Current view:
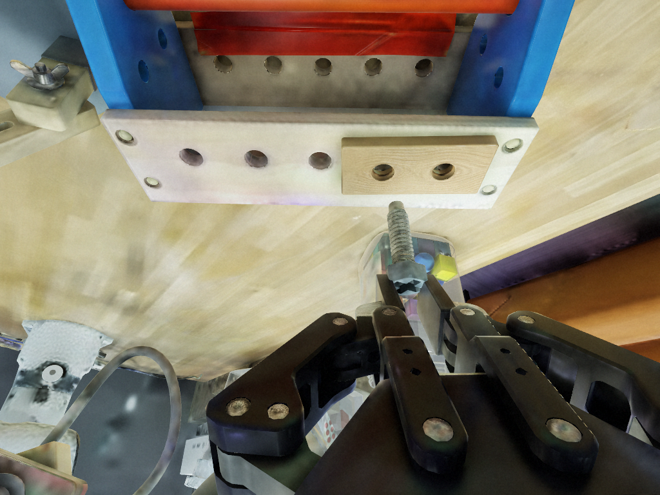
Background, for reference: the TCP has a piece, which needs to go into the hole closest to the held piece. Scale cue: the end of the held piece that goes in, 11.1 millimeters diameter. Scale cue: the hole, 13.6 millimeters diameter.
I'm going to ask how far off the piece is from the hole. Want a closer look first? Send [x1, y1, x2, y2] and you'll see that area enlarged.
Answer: [350, 140, 490, 280]
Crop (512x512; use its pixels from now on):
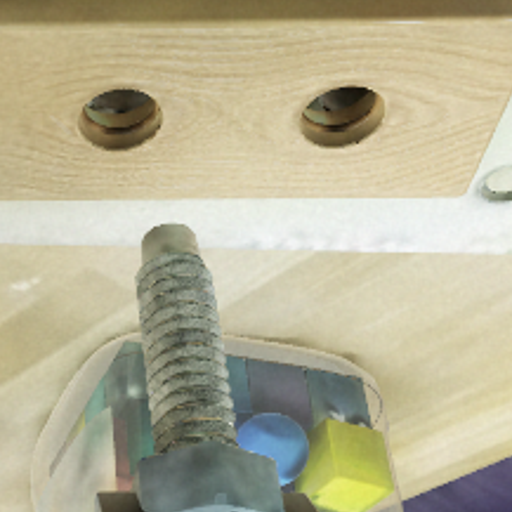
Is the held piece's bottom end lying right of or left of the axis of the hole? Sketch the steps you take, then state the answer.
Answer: Leading end at (168,238), hole at (120,120)
Gap along the axis ≈ 27.8 mm
Pushed straight in, it lands at (153,110)
Its miss has a component of 34.7 px right
Scale that way ≈ 6.15 px/mm
Offset = 34.7 / 6.15 = 5.6 mm
Final answer: right
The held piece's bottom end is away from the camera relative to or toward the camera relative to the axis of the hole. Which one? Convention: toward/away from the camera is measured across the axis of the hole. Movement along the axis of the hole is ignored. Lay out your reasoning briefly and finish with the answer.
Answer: Leading end at (168,238), hole at (120,120)
Gap along the axis ≈ 27.8 mm
Pushed straight in, it lands at (153,110)
Its miss has a component of 6.1 px toward the camera
Scale that way ≈ 4.43 px/mm
Offset = 6.1 / 4.43 = 1.4 mm
Final answer: toward
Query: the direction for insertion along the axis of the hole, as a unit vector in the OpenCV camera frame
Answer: [0.02, -0.83, 0.56]
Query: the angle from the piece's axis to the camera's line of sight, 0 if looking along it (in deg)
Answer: 51 degrees
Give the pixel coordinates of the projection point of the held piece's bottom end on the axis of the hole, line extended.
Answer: (131,248)
